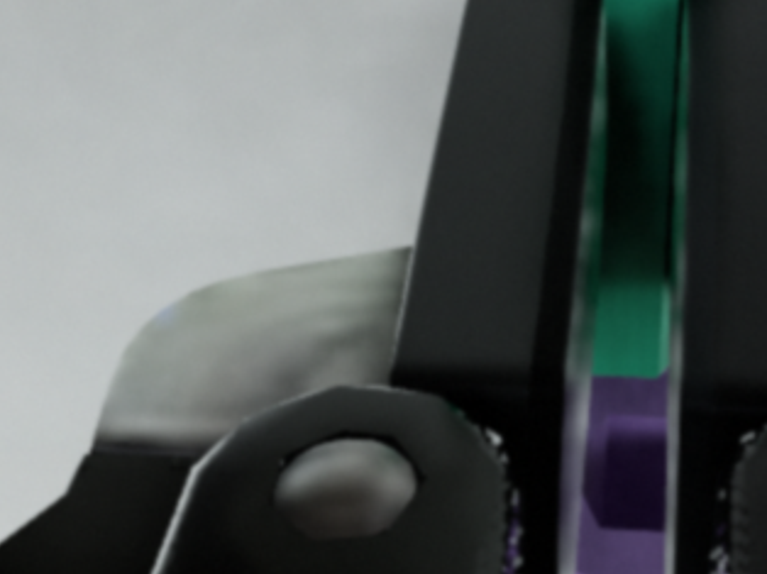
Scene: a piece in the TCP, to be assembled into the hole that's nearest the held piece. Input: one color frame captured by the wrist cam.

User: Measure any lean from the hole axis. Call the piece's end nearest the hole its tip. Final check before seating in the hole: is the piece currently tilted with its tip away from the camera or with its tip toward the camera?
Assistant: It is tilted with its tip 18° toward the camera.
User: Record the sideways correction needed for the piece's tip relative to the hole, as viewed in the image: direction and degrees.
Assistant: Left, 2°
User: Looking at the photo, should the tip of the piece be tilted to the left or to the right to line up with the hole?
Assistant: To the left.
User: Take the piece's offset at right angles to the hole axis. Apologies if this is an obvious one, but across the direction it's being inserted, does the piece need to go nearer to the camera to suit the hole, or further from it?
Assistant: nearer
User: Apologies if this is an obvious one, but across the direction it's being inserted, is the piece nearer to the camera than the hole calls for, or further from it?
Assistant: further
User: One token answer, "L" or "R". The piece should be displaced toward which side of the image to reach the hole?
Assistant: R
